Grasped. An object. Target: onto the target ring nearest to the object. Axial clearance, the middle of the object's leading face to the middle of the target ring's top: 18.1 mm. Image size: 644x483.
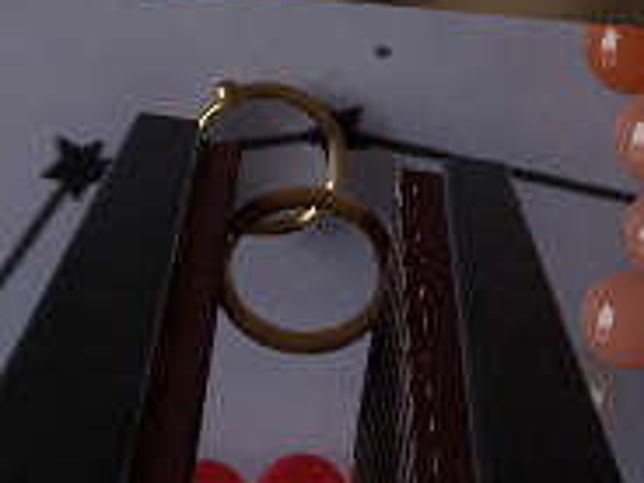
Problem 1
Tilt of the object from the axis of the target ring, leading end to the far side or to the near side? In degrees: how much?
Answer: near side, 7°
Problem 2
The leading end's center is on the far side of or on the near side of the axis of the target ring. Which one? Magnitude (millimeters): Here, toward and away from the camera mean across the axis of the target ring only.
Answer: far side, 0.4 mm
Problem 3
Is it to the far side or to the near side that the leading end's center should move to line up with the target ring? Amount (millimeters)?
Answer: near side, 0.4 mm
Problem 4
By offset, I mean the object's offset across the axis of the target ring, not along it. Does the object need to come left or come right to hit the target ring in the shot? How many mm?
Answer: Left, 4.3 mm
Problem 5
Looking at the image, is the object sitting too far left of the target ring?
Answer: No
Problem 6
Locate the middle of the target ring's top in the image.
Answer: x=262, y=160
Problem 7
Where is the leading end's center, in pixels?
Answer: x=310, y=261
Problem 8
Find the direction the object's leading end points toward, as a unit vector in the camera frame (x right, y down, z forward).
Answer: [0.00, -0.33, 0.94]
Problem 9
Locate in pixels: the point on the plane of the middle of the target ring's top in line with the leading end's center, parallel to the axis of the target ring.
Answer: x=317, y=170
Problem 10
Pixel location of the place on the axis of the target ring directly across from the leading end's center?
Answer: x=248, y=249
